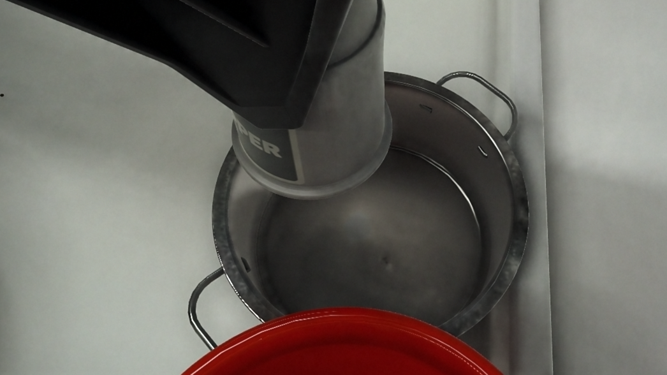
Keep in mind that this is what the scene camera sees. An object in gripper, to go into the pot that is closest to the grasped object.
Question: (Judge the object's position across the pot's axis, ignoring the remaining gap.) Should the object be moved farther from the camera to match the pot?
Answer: No
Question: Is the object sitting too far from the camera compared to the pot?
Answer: Yes
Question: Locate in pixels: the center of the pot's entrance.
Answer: x=372, y=195
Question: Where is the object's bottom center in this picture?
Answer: x=313, y=129
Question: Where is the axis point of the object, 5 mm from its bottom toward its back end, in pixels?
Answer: x=312, y=120
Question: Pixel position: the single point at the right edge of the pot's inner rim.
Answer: x=513, y=183
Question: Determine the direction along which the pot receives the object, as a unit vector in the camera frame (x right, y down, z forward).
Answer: [-0.05, 0.50, 0.86]
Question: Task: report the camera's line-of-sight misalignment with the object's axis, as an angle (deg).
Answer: 32
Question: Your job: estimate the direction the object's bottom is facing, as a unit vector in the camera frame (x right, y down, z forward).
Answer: [-0.06, 0.50, 0.86]
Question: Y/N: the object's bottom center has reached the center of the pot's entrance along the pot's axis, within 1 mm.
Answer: no
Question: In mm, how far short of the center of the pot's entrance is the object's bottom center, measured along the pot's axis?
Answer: 19.7 mm
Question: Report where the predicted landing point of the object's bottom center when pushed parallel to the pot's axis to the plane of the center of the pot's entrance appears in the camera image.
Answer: x=318, y=161
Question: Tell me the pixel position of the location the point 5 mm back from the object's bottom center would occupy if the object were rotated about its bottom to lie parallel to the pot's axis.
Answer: x=312, y=120
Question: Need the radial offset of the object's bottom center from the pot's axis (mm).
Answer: 21.2
